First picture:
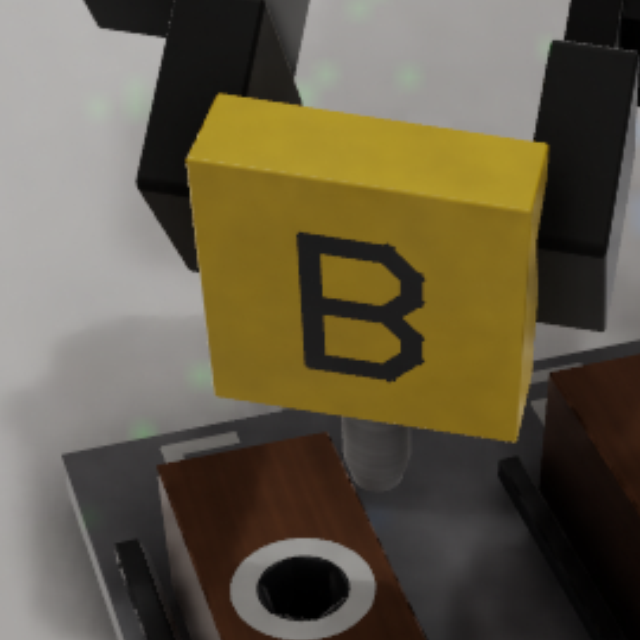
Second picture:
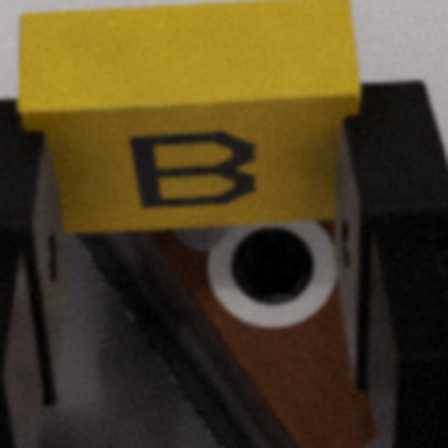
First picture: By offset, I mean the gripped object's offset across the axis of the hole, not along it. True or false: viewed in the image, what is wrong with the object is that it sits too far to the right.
True
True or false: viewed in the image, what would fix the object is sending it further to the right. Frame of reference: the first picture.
False
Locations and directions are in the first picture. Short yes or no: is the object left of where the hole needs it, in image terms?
No
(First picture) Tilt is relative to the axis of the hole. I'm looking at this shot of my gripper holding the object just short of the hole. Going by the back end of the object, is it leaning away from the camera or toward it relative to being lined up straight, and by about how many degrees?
Toward the camera, 4°
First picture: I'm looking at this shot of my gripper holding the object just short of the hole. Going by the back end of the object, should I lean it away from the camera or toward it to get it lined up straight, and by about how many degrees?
Away from the camera, 4°
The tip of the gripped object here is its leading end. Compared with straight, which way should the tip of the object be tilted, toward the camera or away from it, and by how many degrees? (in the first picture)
Toward the camera, 4°
